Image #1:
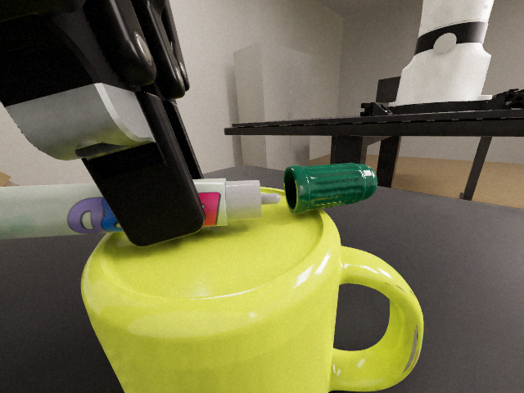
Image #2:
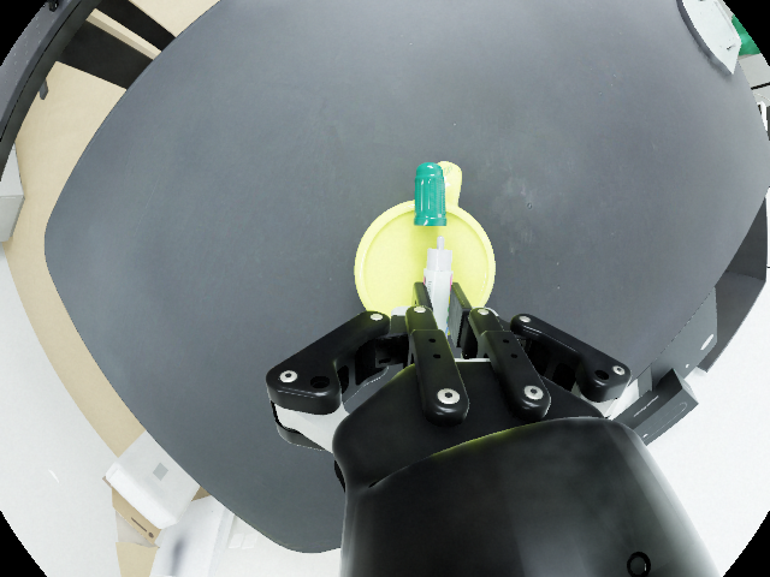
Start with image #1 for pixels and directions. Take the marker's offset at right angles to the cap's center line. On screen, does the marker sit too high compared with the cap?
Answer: No
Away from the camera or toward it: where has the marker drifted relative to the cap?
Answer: Toward it
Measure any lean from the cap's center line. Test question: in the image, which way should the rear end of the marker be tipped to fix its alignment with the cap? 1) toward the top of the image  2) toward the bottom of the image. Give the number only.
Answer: 2
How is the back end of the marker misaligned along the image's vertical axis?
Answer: Tilted up
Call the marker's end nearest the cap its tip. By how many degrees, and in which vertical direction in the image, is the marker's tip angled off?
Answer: 4° down
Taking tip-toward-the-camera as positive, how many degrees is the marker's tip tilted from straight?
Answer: 2 degrees
